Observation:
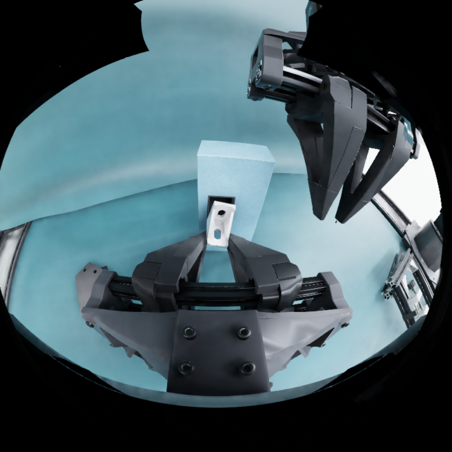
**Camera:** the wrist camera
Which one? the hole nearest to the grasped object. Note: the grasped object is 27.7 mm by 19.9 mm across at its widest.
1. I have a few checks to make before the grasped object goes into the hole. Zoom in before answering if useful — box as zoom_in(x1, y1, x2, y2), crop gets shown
zoom_in(160, 170, 260, 270)
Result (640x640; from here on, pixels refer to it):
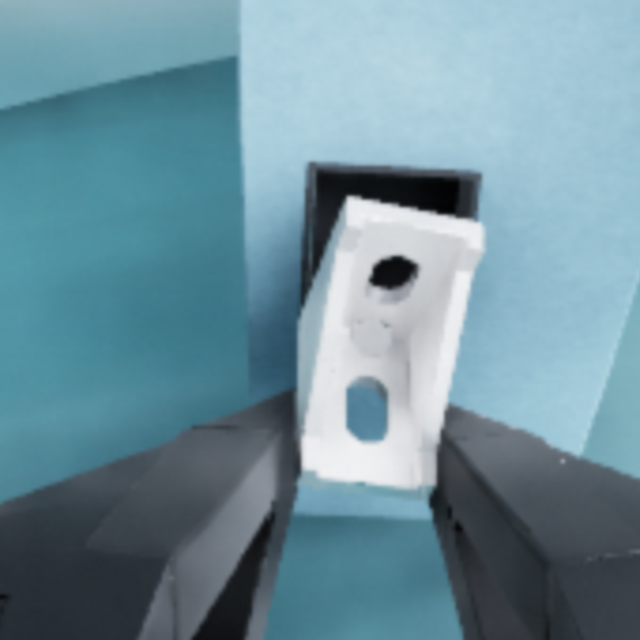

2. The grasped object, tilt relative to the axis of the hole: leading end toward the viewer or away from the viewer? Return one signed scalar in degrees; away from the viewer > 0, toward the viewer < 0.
-7.6
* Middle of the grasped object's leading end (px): (387, 272)
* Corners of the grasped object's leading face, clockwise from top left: (341, 195), (487, 222), (426, 338), (299, 318)

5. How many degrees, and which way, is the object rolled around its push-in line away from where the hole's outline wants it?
11.5° clockwise.

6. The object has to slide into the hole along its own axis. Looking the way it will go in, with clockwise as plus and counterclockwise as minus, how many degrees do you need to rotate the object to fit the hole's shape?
-11.5°
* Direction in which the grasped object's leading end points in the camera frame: [-0.02, -0.83, 0.56]

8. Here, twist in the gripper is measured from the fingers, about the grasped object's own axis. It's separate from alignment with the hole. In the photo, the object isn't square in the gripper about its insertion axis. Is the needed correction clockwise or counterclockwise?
Counterclockwise
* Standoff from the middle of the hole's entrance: 5.9 mm
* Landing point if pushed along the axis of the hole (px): (387, 244)
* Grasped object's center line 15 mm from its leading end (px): (387, 361)

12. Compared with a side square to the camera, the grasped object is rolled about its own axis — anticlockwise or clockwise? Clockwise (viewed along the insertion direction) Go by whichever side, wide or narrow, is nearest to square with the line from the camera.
Clockwise
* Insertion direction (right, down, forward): [-0.02, -0.75, 0.67]
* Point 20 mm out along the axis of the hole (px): (385, 360)
